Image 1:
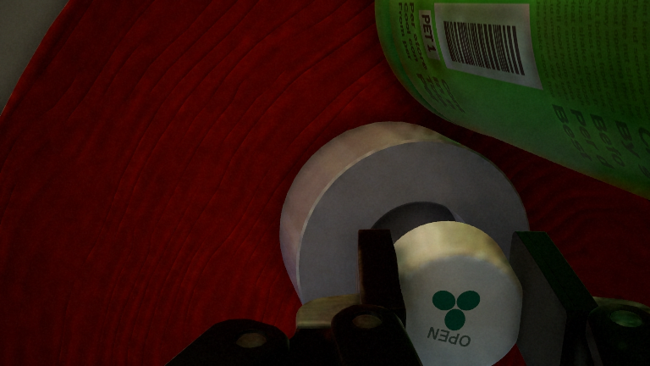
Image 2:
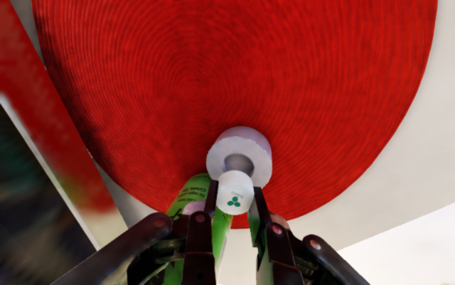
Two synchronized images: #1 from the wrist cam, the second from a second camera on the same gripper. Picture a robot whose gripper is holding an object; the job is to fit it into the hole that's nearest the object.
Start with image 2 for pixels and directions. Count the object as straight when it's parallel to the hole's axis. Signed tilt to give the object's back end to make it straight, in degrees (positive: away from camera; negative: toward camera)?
+5°
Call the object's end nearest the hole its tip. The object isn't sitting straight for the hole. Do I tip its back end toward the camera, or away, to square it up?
Away
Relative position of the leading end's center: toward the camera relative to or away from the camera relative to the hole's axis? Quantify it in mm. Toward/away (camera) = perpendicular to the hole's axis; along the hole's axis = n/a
2.6 mm away
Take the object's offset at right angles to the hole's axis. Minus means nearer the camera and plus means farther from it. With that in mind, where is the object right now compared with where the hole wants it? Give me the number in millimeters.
+2.6 mm
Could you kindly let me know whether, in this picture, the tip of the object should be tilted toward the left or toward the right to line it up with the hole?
The tip should be tilted toward the right.
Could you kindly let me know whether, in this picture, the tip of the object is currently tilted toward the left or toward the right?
The tip is tilted toward the left.
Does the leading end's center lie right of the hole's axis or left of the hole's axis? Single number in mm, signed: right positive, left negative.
1.6
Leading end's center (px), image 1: [442, 281]
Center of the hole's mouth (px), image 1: [417, 260]
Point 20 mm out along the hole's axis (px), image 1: [444, 287]
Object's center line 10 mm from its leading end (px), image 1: [449, 300]
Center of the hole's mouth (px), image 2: [237, 167]
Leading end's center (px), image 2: [234, 185]
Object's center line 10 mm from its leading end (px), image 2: [234, 193]
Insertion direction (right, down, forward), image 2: [0.22, -0.39, 0.89]
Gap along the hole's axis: 22.7 mm
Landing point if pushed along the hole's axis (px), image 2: [238, 170]
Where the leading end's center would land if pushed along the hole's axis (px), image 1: [412, 250]
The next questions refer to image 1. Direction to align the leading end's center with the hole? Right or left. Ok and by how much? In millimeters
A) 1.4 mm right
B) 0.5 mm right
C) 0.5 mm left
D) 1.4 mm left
A
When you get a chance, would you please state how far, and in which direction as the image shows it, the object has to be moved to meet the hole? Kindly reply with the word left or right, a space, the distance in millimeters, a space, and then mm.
right 1.4 mm
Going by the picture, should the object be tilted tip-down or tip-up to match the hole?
tip-down
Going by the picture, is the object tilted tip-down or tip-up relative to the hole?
tip-up
